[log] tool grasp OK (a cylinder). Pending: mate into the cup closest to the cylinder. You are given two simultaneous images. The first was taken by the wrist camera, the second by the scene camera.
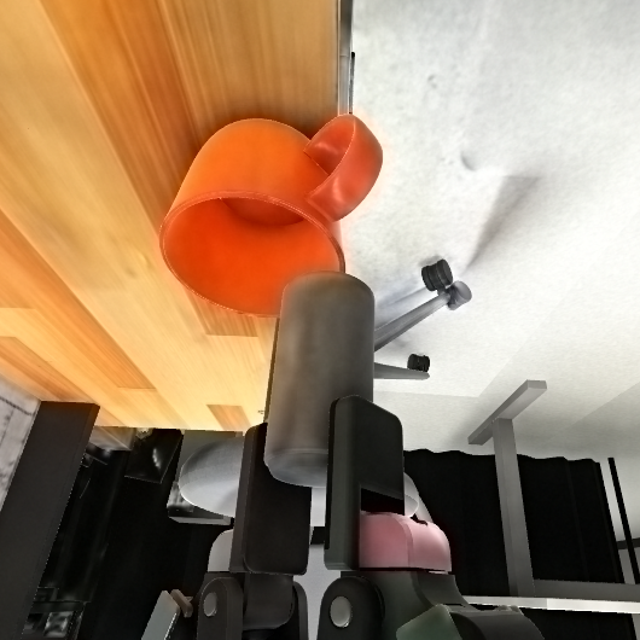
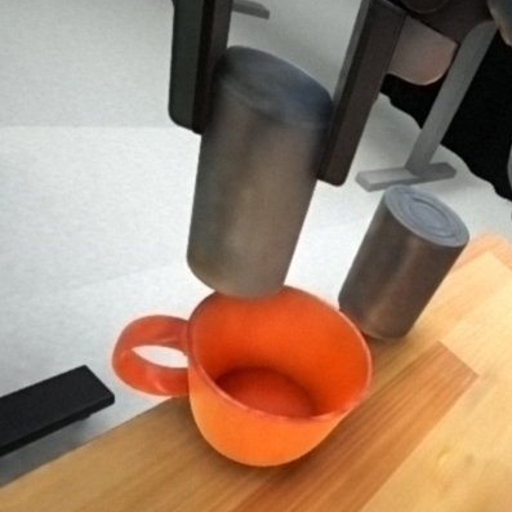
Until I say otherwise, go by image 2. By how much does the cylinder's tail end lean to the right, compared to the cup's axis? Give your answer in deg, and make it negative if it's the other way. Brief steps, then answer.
Leading end at x=237, y=267
50 mm back along its center line: x=276, y=99
If it were straight, that would be at x=275, y=99
The difference has a component of 0.1 px to the right
At about 4.93 px/mm, that's 0.1 / 4.93 = 0.0 mm
Its tail end leans asin(0.0 / 50) = 0° that way
Answer: 0
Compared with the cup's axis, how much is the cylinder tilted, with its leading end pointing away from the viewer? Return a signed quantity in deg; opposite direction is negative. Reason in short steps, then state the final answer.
If it were straight, the cylinder would be seen about 51° from end-on
It's seen about 51° from end-on
Its tail end leans 51 - 51 = 0°
Answer: 0
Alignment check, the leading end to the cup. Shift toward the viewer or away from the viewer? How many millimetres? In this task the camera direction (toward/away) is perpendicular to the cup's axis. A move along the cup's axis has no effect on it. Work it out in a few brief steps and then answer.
Image 2: leading end at x=237, y=267, cup at x=287, y=344
Image 1: leading end at x=328, y=299, cup at x=254, y=267
Let g be the gap along the axis, d the offset away from image 2's camera, and s the offset to the right in image 2
s ≈ -20.5 mm
In image 2 it looks 16.7 mm out along the axis: 0.69 g + 0.72 d + 0.07 s = 16.7
In image 1 it looks 23.3 mm across the axis (right is positive): 0.78 d - 0.62 s = 23.3
Solving: g = 12.1 mm, d = 13.6 mm
Answer: 13.6 mm toward
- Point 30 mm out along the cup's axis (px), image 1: x=242, y=348
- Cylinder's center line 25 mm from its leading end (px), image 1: x=324, y=372
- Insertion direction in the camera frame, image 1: [0.04, -0.91, 0.42]
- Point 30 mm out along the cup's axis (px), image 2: x=315, y=273
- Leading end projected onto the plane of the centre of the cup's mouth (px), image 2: x=231, y=296
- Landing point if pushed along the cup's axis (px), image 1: x=330, y=267
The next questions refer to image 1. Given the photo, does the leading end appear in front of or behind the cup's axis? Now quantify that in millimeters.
5.2 mm in front
